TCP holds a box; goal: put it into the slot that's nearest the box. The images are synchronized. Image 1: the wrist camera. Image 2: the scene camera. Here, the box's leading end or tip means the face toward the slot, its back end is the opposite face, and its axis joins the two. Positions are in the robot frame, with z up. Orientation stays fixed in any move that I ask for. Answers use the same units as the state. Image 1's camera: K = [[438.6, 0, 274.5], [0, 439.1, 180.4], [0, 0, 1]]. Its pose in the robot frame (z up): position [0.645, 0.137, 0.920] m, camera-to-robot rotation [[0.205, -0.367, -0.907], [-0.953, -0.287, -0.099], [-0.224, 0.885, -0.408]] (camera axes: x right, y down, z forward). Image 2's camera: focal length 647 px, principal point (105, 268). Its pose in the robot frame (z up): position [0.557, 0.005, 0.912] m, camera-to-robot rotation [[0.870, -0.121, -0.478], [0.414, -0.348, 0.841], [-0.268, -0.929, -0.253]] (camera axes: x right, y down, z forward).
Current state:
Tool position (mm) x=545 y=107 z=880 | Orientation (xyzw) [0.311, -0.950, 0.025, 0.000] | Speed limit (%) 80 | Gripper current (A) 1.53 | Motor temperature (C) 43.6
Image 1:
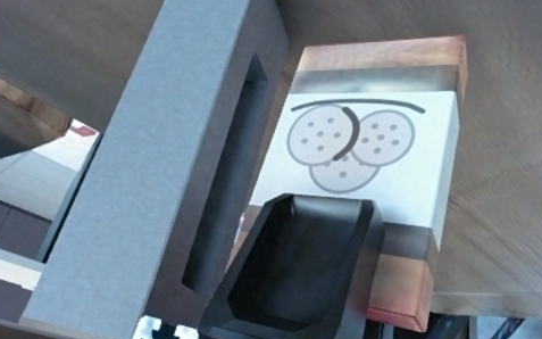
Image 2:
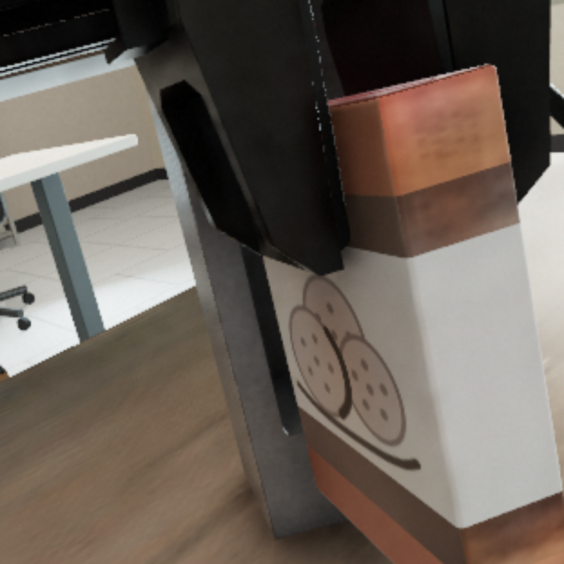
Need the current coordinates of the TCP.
x=545 y=107 z=880
